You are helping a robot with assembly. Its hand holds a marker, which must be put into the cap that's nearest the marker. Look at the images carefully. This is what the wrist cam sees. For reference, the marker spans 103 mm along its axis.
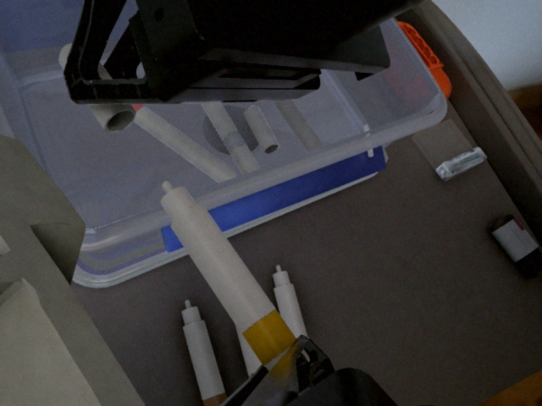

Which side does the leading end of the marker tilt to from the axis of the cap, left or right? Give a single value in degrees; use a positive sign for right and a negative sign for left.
+1
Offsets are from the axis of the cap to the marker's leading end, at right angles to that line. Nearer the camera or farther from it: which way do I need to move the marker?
Farther from it.
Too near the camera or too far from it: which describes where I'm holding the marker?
Too near the camera.
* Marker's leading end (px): (164, 182)
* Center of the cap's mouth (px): (120, 120)
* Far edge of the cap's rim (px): (124, 127)
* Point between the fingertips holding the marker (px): (295, 363)
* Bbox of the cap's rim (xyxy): [107, 110, 133, 130]
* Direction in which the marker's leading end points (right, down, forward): [-0.58, -0.78, 0.24]
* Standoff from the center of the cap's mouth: 32 mm
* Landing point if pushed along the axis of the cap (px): (118, 118)
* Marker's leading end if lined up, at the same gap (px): (165, 184)
